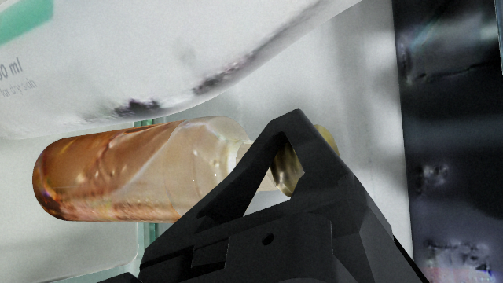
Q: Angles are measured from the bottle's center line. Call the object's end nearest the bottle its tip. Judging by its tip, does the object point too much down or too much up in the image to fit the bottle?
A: down
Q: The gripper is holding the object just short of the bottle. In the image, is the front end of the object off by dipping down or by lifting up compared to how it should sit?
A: down
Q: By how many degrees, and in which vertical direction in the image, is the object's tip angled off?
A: 7° down
